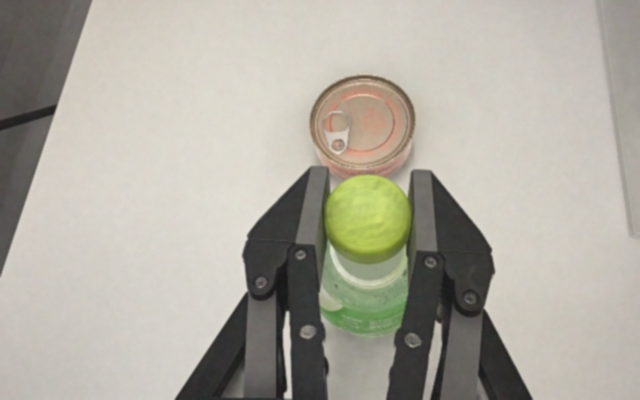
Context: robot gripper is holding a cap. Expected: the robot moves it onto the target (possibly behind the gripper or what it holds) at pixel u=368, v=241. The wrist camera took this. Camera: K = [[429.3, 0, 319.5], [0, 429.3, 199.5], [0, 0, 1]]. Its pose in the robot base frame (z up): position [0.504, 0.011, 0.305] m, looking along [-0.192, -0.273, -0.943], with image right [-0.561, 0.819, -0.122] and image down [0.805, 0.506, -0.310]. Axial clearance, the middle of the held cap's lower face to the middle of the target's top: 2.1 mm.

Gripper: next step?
Swing the cap's top 5° toward the bottom of the picture, pivoting on its leading end. Shift the cap 6.0 mm toward the bottom of the picture. Then guide it straight on.
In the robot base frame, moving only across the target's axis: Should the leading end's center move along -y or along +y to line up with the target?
+y
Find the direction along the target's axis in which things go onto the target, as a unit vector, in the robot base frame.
[0.00, 0.00, -1.00]
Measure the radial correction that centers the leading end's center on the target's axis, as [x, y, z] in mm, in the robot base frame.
[4.9, 3.6, 0.0]
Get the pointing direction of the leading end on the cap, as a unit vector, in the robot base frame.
[0.07, 0.04, -1.00]
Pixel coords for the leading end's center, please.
[367, 223]
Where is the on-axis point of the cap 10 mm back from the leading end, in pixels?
[367, 213]
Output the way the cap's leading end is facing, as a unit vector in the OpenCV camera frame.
[0.11, 0.39, 0.91]
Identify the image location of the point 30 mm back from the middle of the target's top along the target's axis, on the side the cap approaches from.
[367, 218]
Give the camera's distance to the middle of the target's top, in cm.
15.8 cm
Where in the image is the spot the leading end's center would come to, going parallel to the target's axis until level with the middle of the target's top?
[367, 224]
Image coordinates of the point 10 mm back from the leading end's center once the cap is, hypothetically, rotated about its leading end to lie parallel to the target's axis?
[367, 215]
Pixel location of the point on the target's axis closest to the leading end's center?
[368, 239]
